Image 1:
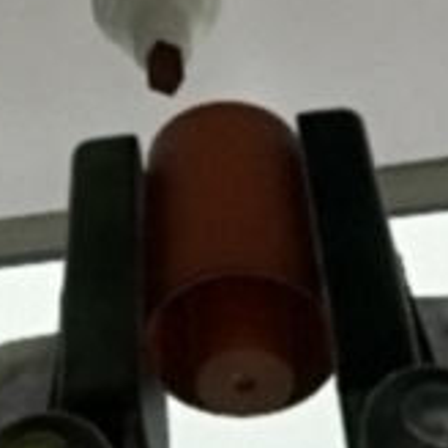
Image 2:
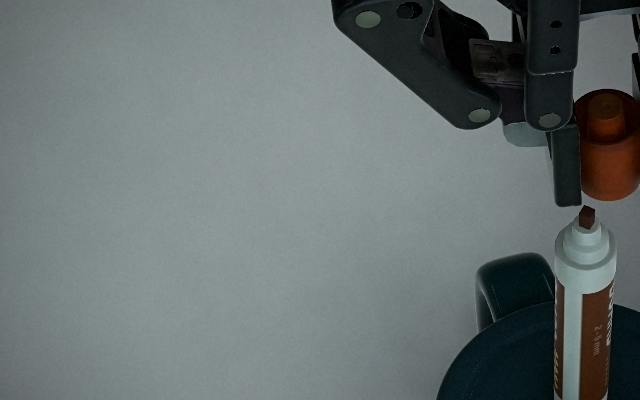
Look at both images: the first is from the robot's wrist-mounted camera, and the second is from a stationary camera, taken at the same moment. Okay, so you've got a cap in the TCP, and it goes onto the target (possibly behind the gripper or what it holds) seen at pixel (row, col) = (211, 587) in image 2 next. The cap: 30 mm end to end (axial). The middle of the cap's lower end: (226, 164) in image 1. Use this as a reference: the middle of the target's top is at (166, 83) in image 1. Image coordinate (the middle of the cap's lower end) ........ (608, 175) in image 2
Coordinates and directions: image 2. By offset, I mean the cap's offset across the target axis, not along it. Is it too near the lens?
No
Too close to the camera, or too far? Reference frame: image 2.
Too far.
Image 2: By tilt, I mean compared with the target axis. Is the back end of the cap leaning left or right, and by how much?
Left, 3°
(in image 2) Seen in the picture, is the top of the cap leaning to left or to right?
left
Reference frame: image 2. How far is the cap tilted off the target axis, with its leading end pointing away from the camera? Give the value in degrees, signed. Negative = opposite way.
-1
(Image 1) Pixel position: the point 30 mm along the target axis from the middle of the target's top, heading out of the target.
(187, 264)
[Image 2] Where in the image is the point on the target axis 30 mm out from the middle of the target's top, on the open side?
(589, 146)
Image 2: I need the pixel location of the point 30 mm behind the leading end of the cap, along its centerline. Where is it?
(605, 106)
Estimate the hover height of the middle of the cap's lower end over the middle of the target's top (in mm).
16 mm
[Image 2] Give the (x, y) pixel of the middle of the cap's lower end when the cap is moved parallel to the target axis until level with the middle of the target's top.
(607, 208)
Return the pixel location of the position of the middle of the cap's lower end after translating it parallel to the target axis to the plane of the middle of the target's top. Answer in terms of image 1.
(211, 77)
